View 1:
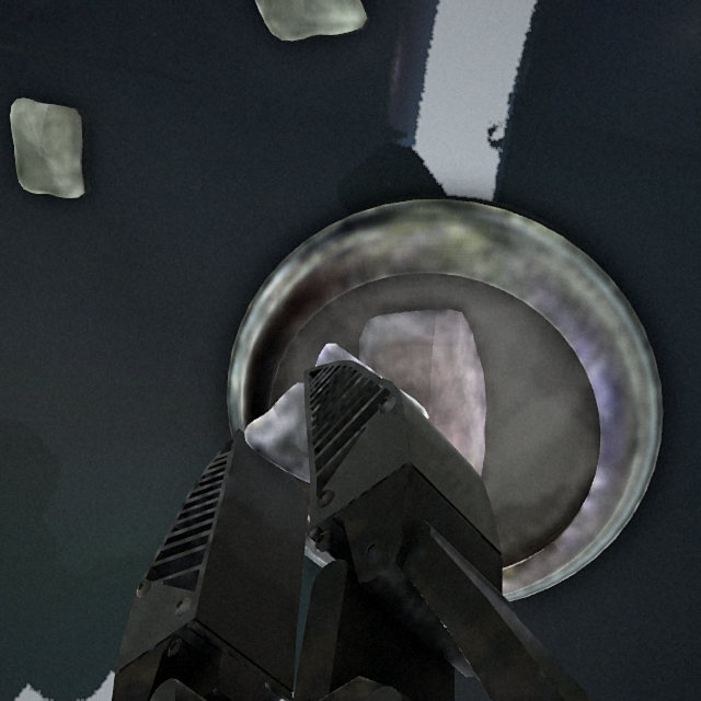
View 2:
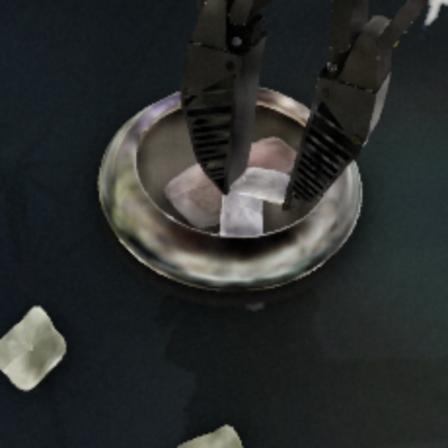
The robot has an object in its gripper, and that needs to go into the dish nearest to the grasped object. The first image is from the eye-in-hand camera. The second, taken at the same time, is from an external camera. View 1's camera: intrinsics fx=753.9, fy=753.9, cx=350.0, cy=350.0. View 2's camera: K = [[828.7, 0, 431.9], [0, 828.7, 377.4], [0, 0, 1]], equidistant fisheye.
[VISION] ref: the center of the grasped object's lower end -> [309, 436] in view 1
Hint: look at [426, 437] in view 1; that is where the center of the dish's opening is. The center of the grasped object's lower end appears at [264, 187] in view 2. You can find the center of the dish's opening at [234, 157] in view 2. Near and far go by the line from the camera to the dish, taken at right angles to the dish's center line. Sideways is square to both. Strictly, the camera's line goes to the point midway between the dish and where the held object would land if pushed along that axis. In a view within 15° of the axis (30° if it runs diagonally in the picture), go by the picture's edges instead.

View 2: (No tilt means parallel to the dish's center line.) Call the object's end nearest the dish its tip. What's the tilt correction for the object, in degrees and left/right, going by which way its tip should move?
2.8° right
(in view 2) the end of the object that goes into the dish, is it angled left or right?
left
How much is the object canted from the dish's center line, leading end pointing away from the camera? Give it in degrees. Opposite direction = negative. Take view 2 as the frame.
-26.0
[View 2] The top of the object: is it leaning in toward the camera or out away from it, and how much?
Out away from the camera, 26.0 degrees
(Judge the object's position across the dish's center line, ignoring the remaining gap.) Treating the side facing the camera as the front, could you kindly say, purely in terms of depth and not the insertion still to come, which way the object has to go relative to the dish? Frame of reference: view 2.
Toward the back
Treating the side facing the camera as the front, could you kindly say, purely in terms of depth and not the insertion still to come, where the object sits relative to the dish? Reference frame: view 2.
In front of it
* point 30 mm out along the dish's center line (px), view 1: [412, 488]
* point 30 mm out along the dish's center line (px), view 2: [241, 108]
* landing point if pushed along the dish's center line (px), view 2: [261, 204]
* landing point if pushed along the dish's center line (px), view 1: [319, 421]
